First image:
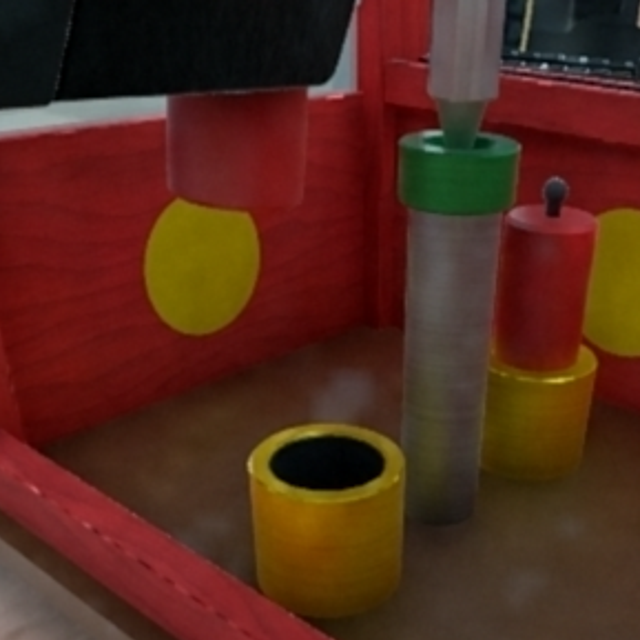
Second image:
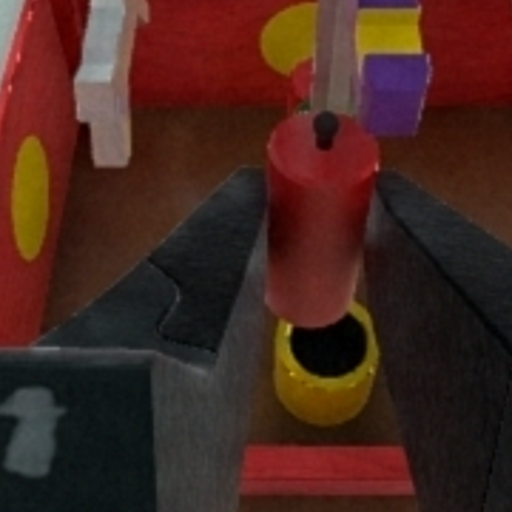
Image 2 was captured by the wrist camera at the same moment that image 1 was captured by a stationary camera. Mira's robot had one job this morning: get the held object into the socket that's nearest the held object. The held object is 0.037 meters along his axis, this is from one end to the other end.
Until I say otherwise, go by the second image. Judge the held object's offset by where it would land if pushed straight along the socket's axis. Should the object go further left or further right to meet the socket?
right
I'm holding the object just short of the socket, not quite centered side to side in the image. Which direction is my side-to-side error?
Leftward.
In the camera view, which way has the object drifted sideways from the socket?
To the left
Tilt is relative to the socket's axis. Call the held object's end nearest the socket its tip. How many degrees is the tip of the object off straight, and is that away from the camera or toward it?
6°, toward the camera
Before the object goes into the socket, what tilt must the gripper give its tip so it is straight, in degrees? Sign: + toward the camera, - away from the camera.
-6°
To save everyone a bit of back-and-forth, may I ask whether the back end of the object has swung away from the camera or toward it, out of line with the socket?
Away
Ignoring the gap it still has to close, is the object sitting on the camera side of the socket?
Yes
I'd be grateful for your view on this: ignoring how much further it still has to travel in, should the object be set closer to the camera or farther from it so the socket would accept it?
farther
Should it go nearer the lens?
No
